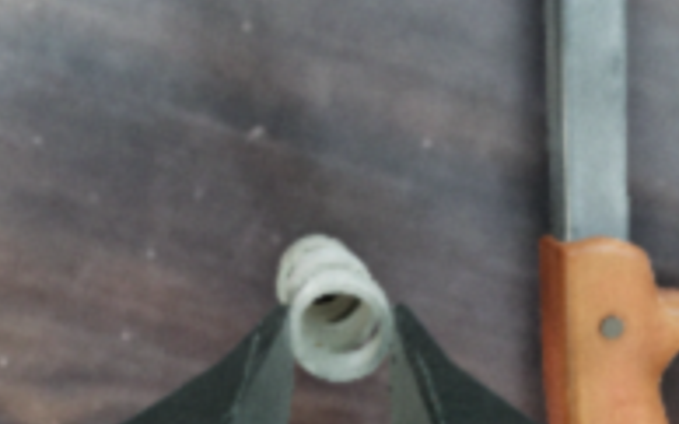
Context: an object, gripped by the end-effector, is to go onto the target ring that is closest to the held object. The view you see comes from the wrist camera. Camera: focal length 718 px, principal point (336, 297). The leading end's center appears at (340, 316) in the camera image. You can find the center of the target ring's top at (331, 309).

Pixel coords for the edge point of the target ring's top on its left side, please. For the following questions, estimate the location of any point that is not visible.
(283, 309)
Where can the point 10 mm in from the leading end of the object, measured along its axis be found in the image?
(339, 332)
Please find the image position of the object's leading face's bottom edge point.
(340, 362)
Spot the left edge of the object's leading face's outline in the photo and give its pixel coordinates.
(291, 315)
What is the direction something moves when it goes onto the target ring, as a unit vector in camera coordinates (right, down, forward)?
[-0.06, -0.23, 0.97]
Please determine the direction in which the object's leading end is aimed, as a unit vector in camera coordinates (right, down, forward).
[0.04, -0.30, 0.95]
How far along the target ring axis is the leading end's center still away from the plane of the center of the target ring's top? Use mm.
Unclear from nearly end-on: roughly 1 to 18 mm. A look from the side would settle it.
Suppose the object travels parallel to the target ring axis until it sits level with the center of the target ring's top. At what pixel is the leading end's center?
(339, 310)
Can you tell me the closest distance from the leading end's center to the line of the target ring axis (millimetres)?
1.8 mm
